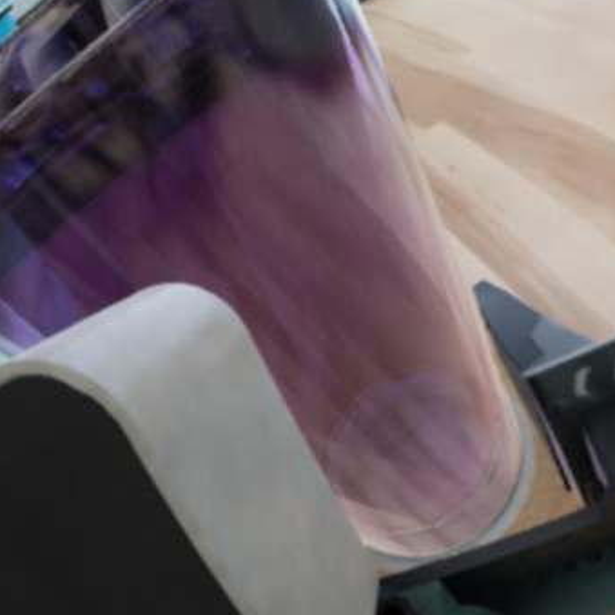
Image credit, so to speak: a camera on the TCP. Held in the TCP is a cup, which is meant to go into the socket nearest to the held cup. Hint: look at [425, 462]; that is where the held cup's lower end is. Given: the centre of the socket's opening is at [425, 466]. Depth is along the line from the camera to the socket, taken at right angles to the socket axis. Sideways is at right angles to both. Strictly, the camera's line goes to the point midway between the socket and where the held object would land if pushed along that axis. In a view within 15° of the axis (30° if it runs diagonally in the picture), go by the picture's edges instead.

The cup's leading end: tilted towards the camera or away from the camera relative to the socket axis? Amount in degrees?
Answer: 0°
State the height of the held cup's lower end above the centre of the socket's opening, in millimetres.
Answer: 7.2 mm
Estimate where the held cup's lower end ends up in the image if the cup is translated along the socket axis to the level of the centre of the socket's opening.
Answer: [433, 471]
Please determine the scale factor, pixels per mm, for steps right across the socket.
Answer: 3.1
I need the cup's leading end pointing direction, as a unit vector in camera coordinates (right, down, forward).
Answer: [0.42, 0.59, 0.68]
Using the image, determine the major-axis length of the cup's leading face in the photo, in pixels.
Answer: 198 px
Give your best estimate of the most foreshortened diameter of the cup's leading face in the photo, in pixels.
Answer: 166 px
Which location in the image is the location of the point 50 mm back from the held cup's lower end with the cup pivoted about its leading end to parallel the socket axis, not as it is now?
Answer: [353, 384]
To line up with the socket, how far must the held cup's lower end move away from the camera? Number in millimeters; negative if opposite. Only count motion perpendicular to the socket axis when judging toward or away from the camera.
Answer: 3.4
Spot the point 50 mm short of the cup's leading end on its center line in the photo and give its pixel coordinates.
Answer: [353, 383]
